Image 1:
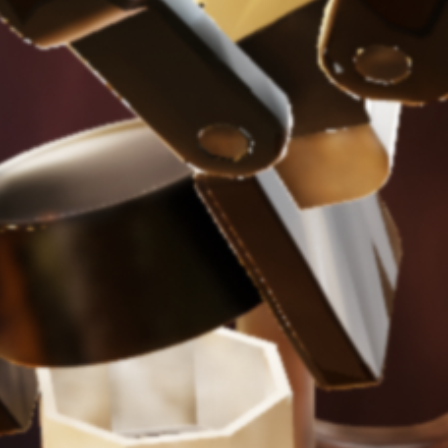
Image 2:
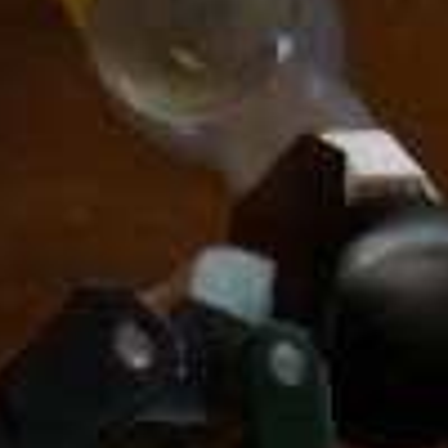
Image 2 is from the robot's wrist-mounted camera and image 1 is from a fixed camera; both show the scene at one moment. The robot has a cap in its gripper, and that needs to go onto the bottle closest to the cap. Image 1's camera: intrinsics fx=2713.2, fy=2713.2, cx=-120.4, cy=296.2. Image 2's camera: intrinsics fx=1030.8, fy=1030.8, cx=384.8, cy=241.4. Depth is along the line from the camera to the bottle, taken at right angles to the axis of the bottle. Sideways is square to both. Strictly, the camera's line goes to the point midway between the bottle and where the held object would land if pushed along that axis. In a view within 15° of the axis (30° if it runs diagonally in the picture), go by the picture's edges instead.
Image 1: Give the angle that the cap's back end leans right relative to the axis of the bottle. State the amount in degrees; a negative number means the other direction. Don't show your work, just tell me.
-12.4
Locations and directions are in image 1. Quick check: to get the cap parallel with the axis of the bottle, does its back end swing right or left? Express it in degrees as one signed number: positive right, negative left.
12.4
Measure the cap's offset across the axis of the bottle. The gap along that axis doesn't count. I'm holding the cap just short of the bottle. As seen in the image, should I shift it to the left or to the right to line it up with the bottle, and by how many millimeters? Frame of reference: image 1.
To the right, 2.1 mm
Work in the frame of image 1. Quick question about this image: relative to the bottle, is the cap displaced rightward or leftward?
It's displaced leftward.
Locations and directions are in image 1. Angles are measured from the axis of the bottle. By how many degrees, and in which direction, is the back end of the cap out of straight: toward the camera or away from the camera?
8.5°, away from the camera
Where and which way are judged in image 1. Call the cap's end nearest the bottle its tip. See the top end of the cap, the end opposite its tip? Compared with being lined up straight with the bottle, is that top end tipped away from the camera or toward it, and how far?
Away from the camera, 8.5 degrees.
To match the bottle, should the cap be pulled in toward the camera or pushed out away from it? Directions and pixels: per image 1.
Pushed out
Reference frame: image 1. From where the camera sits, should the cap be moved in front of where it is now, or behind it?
behind
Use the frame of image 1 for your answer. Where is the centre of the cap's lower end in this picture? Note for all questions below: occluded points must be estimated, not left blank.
(138,307)
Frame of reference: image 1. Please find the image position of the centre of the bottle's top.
(161,379)
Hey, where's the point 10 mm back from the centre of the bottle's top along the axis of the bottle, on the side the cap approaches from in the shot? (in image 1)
(157,301)
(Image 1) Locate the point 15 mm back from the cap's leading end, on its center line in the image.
(101,183)
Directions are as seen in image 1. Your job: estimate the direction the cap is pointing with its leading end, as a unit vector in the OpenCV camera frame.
[0.30, 0.91, 0.29]
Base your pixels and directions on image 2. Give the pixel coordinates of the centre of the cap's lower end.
(385,295)
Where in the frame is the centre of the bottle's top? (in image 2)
(372,246)
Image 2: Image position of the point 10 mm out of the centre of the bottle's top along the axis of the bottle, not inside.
(399,282)
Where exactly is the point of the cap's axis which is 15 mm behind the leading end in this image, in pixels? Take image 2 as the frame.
(414,343)
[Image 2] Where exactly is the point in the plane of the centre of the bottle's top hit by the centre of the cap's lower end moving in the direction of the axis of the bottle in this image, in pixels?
(358,257)
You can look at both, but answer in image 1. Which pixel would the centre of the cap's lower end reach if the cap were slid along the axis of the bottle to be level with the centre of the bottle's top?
(143,390)
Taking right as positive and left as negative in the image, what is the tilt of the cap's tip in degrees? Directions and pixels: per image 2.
2.4°
